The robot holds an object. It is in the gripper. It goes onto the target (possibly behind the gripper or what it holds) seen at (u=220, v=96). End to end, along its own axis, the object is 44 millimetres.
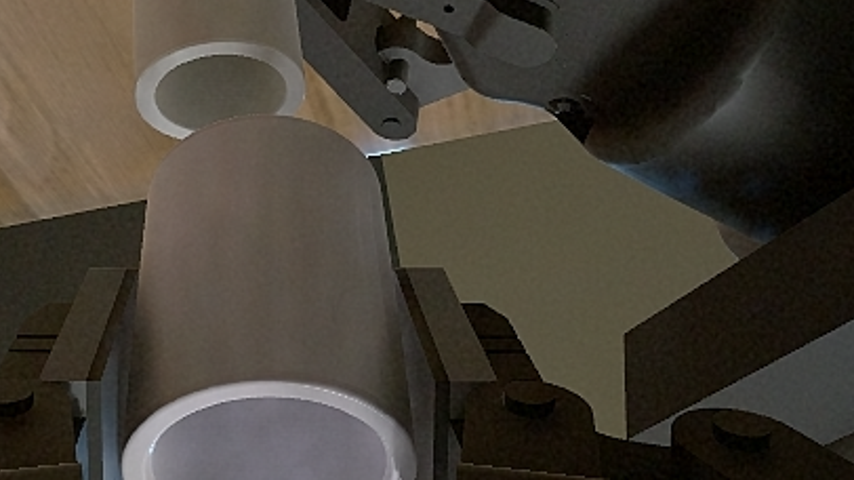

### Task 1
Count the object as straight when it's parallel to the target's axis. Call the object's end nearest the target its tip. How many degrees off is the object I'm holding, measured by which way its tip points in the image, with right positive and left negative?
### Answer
3°
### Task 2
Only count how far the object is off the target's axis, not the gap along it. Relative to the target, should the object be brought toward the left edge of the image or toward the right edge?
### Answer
It should be brought toward the left edge.
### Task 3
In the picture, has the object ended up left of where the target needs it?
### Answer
No
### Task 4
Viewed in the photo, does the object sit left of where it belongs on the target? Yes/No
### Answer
No
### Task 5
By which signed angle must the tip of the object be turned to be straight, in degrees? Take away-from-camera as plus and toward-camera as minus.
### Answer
-15°
